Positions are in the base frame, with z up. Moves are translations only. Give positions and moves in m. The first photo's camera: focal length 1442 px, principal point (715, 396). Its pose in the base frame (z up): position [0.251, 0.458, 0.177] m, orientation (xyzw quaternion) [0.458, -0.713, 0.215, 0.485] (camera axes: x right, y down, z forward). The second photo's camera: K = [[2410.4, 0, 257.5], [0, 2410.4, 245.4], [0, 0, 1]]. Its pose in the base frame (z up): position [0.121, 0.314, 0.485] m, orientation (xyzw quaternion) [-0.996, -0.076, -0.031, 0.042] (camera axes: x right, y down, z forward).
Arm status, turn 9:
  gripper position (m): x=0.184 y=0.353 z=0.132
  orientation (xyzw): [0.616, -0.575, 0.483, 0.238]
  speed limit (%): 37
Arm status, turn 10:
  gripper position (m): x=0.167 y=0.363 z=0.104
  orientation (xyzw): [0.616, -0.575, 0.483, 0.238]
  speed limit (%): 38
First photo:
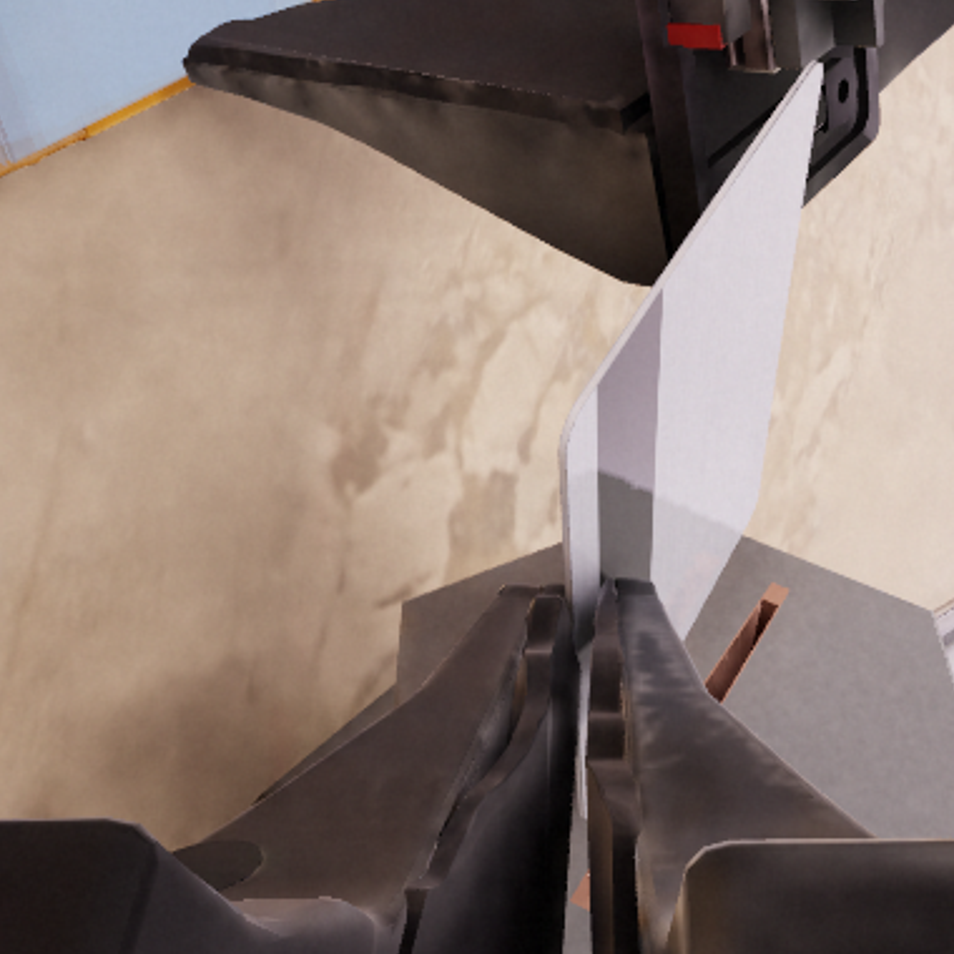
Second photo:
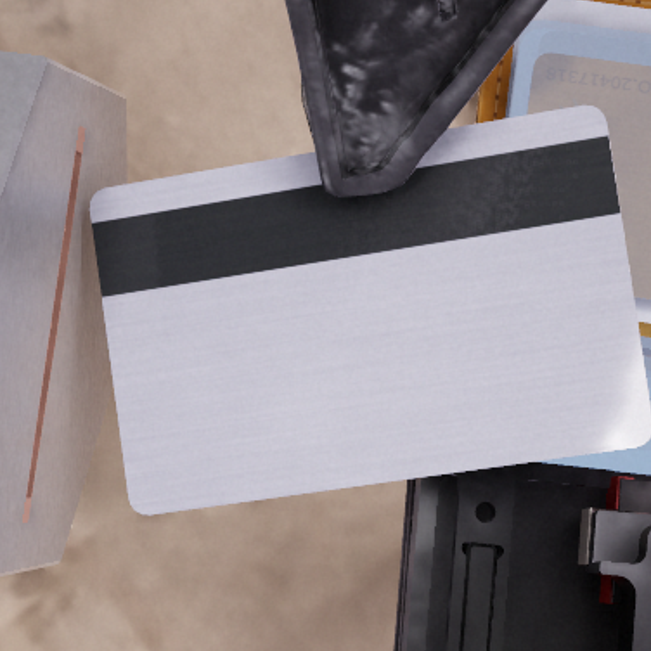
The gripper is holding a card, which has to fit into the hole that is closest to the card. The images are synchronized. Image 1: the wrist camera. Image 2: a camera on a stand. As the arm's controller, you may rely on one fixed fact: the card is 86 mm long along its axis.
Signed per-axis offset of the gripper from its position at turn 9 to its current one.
x=-0.017 y=0.010 z=-0.028
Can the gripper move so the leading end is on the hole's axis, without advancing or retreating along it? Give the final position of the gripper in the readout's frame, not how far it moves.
x=0.165 y=0.366 z=0.109
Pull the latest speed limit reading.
38%
